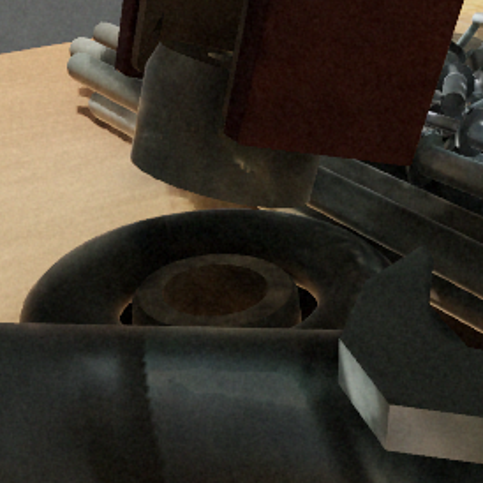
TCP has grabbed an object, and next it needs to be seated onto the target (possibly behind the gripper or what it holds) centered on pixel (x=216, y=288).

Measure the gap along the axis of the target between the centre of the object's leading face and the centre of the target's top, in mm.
15.3 mm

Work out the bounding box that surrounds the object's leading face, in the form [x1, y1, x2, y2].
[129, 147, 309, 208]

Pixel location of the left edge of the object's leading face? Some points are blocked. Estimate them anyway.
[129, 155]

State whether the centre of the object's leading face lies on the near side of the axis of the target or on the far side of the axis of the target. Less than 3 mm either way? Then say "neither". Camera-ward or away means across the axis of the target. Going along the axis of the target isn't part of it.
neither

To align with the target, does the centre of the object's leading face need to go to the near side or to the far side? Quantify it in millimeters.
Near side, 1.2 mm

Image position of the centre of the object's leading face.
[222, 176]

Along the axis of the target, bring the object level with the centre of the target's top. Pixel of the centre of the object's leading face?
[230, 283]

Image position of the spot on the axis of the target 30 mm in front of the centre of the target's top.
[195, 60]

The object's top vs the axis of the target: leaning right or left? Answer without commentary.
Right

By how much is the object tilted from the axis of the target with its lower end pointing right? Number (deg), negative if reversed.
-16.2

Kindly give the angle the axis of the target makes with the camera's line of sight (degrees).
60.8 degrees

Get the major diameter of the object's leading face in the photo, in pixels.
185 px

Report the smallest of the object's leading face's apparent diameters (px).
43 px

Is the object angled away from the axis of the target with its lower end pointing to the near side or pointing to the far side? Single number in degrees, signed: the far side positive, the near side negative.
-7.7

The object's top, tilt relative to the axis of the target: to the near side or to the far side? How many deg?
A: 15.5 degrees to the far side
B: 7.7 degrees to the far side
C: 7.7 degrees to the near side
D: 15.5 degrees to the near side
B
